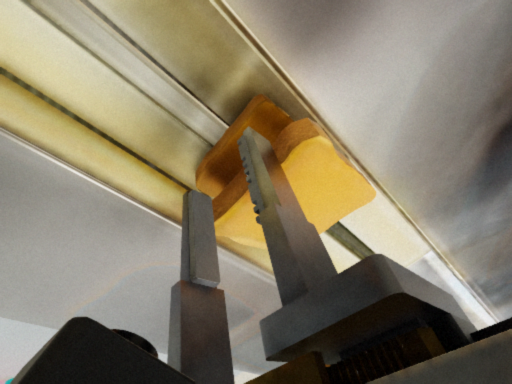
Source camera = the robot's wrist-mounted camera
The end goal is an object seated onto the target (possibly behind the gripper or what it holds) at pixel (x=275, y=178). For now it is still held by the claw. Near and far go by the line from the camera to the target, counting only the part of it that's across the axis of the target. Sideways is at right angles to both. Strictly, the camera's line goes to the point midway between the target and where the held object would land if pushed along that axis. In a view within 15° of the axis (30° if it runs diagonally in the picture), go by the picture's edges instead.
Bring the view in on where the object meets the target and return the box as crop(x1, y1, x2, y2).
crop(120, 20, 420, 320)
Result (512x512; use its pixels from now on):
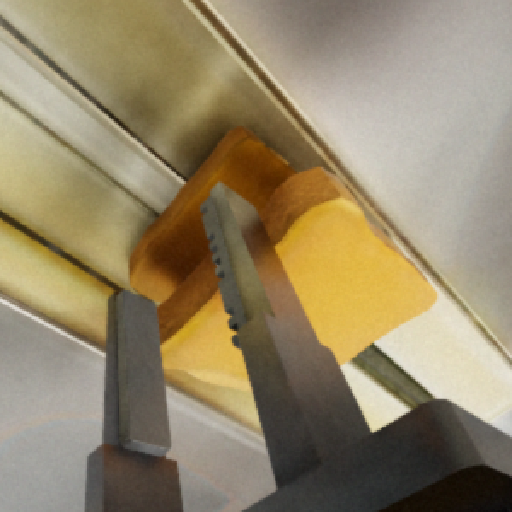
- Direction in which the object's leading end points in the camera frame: [-0.34, -0.76, 0.55]
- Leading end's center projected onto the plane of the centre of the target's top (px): x=273, y=265
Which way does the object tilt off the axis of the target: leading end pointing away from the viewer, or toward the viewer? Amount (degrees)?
19.1° toward
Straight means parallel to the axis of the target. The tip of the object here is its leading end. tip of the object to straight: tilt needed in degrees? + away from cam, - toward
+19.1°
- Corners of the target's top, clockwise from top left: x=245, y=128, x=396, y=257, x=278, y=368, x=117, y=284
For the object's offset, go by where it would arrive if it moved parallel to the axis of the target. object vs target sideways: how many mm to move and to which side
3.6 mm, left
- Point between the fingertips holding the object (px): x=177, y=257
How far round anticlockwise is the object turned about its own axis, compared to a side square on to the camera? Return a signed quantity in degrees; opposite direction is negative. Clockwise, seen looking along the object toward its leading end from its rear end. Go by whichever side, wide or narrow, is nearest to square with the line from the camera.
17.6
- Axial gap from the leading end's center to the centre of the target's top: 19.7 mm
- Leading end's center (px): x=289, y=296
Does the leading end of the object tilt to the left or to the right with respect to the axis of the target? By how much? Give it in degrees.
0.8° left
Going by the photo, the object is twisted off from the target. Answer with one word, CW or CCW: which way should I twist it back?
CCW
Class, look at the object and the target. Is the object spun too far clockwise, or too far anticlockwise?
clockwise
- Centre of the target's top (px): x=264, y=270
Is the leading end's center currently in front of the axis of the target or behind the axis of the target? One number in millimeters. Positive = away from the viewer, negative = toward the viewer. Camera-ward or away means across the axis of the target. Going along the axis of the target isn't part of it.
-0.4
